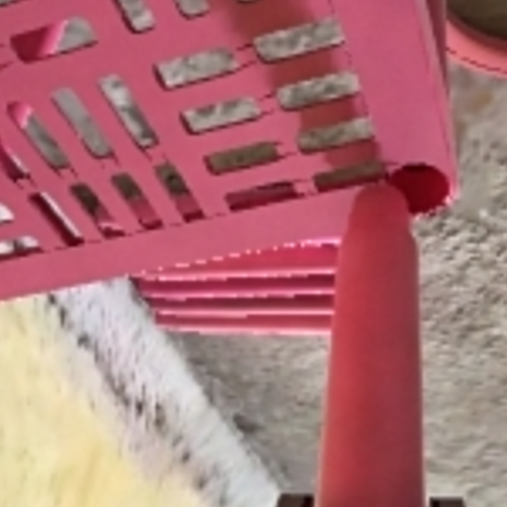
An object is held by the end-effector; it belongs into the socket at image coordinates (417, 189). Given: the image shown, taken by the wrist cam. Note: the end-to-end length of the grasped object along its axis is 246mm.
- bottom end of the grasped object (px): (379, 207)
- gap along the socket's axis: 5 mm
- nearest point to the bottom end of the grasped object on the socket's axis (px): (417, 200)
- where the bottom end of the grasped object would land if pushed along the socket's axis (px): (380, 197)
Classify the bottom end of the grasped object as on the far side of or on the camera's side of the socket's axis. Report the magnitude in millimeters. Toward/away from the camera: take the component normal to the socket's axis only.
3 mm to the far side
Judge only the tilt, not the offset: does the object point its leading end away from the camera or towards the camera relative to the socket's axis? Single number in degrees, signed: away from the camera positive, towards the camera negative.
+9
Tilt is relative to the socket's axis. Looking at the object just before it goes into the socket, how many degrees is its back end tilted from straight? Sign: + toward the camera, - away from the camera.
+9°
